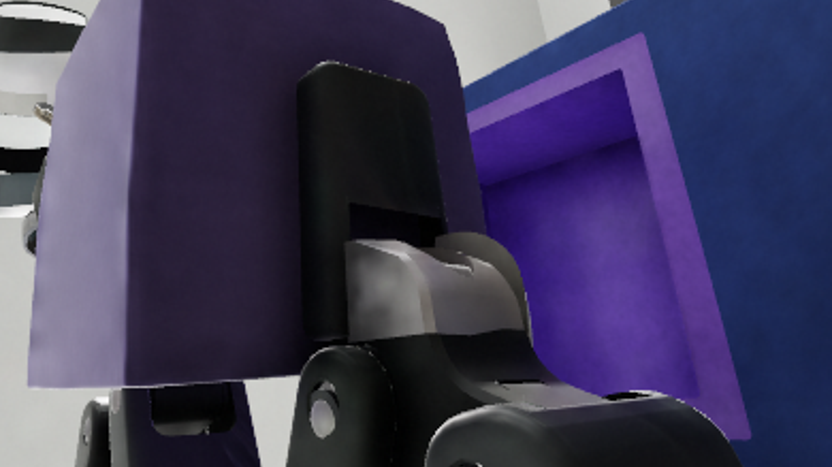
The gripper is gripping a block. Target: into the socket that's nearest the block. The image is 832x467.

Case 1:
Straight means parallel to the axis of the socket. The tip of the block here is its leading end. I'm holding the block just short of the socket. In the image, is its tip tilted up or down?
Up

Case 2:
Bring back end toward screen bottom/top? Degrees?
Toward screen top, 6.4°

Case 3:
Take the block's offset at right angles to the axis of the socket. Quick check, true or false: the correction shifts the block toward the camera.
True

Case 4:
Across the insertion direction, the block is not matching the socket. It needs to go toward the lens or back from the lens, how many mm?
Toward the lens, 10.4 mm.

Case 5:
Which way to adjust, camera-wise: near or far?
Near.

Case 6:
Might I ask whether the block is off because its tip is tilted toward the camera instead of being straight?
No
